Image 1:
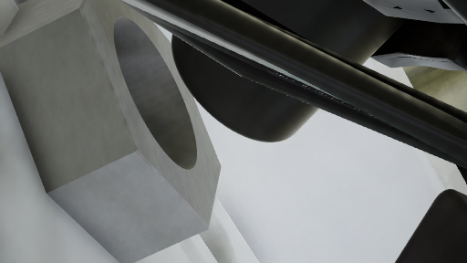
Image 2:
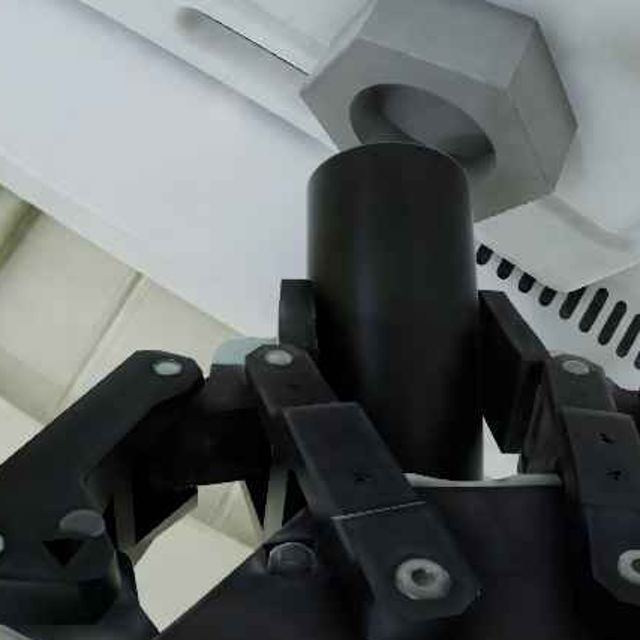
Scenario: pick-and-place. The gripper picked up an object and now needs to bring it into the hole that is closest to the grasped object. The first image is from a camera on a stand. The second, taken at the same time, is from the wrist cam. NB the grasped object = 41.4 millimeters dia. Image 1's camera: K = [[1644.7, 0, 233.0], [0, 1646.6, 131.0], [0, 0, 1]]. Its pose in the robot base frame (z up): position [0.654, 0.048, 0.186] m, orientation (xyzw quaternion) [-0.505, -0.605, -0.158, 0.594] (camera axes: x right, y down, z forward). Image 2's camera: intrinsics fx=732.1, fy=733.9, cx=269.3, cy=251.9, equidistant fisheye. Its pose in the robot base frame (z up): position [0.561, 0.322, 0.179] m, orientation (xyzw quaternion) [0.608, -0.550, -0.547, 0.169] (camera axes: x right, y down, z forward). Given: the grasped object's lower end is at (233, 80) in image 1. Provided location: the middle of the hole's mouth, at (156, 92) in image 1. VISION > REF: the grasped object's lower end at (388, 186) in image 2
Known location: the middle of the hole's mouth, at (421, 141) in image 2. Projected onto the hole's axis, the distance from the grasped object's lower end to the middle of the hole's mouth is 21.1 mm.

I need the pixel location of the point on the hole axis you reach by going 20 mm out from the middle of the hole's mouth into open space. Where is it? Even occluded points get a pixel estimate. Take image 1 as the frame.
(223, 60)

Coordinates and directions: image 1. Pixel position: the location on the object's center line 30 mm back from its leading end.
(306, 6)

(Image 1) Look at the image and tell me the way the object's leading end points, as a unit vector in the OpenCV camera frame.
[-0.60, 0.58, 0.55]

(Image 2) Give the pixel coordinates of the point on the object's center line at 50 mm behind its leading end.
(393, 379)

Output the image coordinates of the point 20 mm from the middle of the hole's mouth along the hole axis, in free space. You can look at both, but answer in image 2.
(391, 198)

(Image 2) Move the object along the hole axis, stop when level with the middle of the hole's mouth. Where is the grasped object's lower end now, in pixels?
(420, 124)

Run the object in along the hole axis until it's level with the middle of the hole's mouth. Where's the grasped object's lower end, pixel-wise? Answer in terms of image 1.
(161, 114)

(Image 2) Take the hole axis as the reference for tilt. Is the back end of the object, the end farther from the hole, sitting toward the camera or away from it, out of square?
Toward the camera

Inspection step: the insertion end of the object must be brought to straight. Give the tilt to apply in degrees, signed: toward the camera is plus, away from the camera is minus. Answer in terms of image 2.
7°

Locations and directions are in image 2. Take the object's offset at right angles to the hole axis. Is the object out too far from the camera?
No

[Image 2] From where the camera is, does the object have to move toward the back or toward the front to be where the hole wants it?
back

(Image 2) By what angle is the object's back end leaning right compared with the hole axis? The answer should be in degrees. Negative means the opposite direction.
+25

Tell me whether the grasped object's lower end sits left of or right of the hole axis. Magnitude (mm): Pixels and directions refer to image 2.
left, 2 mm

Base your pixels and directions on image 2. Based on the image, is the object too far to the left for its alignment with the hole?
Yes

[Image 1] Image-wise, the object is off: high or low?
Low

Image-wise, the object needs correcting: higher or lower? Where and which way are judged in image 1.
Higher
